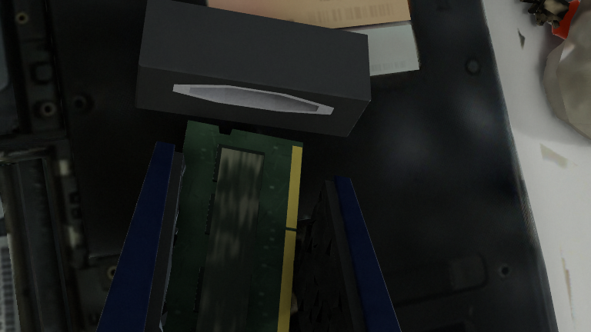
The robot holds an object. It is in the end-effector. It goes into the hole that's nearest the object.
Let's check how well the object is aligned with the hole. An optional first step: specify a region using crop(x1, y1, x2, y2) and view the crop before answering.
crop(110, 2, 440, 332)
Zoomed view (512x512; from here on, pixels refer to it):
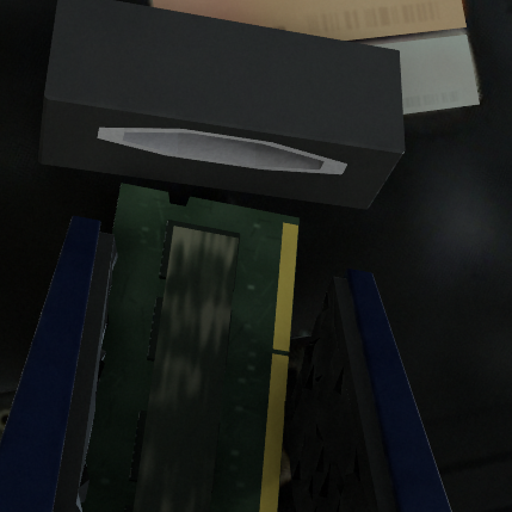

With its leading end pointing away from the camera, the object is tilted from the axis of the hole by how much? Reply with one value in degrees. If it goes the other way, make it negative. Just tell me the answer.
+1

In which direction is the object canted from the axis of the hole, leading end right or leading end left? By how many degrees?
Right, 4°

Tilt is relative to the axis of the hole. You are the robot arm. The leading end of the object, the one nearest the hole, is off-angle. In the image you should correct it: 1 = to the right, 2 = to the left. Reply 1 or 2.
2

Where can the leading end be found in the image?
[211, 202]

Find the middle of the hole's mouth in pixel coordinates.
[225, 150]

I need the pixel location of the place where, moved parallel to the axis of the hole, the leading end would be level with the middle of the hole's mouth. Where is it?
[213, 155]

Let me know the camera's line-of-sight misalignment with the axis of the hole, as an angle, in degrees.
56°

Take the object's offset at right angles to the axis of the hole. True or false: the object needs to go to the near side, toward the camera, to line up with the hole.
True

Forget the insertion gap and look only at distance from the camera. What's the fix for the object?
Move it toward the camera.

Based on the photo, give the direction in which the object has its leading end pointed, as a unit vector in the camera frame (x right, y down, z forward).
[0.07, -0.86, 0.50]

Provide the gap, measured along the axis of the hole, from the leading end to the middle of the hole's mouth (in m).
0.009 m

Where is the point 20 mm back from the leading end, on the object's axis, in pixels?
[197, 314]

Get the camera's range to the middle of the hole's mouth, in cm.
17.4 cm

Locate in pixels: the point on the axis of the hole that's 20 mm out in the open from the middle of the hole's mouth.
[220, 258]
